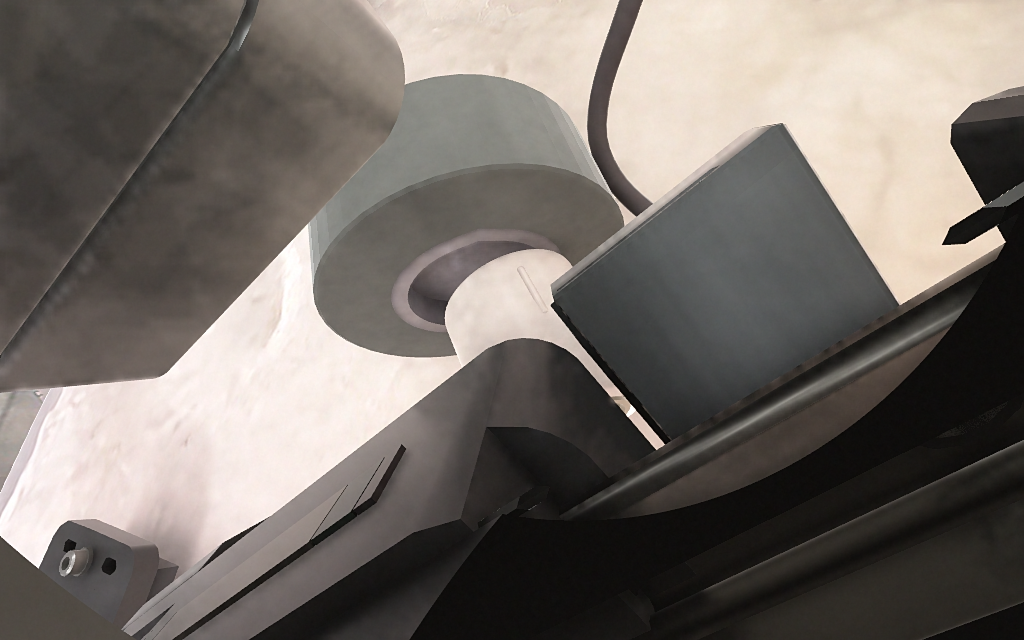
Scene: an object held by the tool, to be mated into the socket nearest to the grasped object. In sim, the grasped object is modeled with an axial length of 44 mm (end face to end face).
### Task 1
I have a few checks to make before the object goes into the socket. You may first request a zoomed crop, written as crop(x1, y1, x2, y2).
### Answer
crop(350, 130, 660, 440)
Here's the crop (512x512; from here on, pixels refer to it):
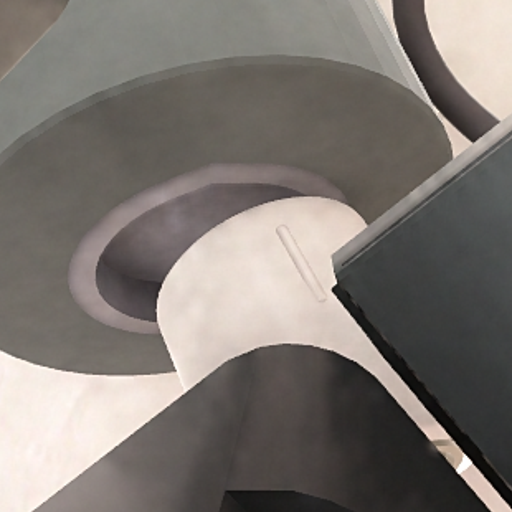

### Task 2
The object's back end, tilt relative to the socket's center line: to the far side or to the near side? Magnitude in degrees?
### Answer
Near side, 5.8 degrees

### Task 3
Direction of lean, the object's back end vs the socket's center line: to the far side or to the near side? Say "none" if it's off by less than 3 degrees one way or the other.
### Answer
Near side

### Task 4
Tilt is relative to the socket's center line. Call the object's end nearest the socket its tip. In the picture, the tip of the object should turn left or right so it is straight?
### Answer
right

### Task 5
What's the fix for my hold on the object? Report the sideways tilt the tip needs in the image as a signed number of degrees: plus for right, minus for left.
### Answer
7.8°

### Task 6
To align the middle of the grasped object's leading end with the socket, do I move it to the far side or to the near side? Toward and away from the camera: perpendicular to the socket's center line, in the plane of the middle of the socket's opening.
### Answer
Near side

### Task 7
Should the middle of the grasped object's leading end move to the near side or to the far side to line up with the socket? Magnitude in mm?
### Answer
Near side, 1.8 mm
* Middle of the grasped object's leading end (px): [264, 280]
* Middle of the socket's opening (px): [215, 262]
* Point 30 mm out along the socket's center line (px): [259, 411]
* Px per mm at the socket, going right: 5.5
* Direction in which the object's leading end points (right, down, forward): [-0.39, -0.76, 0.53]
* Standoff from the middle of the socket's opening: 5.6 mm
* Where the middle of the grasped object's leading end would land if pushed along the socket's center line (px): [256, 255]
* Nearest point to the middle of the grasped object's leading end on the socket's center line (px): [223, 287]
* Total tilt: 9.7 degrees
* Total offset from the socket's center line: 7.8 mm
